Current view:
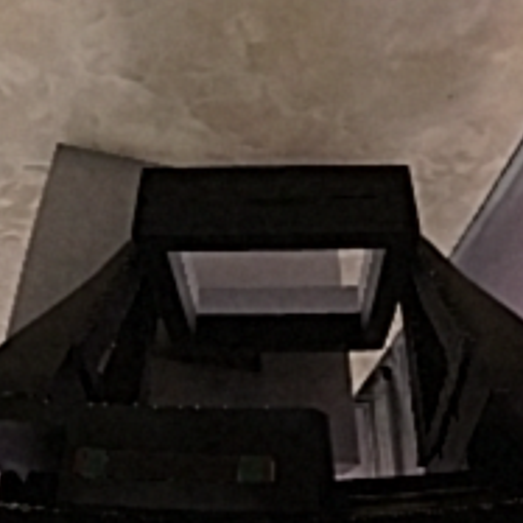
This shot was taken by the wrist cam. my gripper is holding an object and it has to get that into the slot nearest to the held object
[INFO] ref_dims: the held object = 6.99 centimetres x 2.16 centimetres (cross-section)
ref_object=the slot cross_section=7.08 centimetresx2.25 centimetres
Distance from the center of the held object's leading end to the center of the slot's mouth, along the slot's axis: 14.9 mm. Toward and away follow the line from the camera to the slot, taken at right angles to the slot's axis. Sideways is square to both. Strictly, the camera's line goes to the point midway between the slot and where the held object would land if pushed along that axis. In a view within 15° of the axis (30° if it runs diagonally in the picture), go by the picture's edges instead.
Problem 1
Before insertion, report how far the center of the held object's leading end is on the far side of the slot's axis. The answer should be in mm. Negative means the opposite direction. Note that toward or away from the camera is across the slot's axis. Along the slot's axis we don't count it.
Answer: 13.4

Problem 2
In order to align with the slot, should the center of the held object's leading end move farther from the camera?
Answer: No

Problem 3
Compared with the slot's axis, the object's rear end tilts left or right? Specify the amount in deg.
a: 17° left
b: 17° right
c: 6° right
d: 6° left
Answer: a

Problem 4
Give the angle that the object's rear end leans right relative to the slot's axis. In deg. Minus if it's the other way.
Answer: -17

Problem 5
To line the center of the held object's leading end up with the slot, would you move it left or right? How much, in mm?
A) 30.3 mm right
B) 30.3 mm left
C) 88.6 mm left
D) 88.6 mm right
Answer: B

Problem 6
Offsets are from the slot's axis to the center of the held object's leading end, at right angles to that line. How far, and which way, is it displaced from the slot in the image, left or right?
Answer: 30.3 mm right

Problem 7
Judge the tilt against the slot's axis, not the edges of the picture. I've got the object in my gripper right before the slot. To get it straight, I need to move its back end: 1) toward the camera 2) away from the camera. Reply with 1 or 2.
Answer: 2

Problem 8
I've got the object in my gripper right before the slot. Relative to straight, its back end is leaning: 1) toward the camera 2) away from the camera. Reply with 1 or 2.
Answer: 1
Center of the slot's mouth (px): (174, 331)
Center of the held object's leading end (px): (278, 325)
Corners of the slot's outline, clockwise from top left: (77, 286), (270, 318), (272, 373), (67, 343)
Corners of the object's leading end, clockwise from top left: (178, 298), (378, 295), (384, 351), (174, 354)
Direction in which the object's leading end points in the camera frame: [-0.02, 0.61, 0.79]
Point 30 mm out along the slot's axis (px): (192, 286)
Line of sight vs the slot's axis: 30°
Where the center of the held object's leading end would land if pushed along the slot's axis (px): (265, 344)
